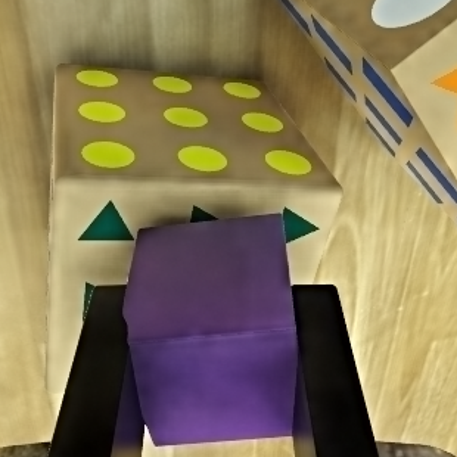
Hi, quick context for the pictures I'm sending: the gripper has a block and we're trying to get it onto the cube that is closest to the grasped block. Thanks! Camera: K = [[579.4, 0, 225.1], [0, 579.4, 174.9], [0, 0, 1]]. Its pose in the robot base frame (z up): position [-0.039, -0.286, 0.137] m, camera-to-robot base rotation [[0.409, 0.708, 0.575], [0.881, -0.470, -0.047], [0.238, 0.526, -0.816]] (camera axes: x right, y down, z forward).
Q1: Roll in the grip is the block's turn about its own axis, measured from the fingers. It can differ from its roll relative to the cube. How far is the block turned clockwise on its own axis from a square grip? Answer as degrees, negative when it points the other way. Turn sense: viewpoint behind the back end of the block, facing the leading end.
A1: -7.8
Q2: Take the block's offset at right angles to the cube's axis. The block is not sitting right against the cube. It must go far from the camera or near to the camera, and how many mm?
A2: Far from the camera, by 9.3 mm.
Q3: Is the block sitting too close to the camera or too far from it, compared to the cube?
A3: Too close
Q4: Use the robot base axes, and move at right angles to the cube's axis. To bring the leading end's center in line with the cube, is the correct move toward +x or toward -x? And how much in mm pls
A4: 7.4 mm +x
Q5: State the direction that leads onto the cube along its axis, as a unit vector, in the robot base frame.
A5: [0.00, 0.00, -1.00]
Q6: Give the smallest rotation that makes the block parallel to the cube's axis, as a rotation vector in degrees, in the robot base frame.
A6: [-14, 4, 0]
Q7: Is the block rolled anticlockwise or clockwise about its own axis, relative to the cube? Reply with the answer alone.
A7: Anticlockwise
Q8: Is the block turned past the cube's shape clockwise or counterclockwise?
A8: counterclockwise
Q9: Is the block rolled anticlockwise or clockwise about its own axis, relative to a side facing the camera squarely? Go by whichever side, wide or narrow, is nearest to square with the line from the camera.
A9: Anticlockwise
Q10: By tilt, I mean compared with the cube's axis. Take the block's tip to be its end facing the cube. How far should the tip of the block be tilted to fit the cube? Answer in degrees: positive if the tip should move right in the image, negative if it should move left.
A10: -14.4°
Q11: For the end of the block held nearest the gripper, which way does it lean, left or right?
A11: left
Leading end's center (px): (220, 273)
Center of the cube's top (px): (189, 299)
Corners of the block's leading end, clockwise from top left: (137, 227), (282, 211), (294, 314), (167, 326)
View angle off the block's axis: 44.3°
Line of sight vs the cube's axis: 45.4°
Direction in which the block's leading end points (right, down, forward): [0.01, -0.57, 0.82]
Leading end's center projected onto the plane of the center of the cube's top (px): (214, 254)
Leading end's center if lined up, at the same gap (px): (195, 318)
